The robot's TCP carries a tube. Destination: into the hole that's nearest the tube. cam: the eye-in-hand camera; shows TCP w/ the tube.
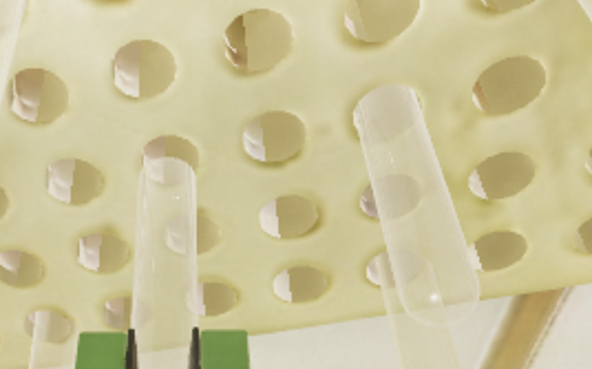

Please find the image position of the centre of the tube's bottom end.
(167, 177)

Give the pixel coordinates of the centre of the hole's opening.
(169, 159)

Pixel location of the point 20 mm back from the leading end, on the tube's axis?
(165, 247)

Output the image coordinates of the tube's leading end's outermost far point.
(166, 199)

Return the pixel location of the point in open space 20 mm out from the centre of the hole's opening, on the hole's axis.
(168, 227)

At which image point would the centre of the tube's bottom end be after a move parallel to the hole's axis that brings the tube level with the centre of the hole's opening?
(167, 167)

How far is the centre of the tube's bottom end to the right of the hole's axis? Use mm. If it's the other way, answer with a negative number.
0

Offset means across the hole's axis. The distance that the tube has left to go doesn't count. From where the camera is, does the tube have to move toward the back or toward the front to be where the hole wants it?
front

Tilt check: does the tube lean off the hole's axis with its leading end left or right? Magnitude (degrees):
0 degrees
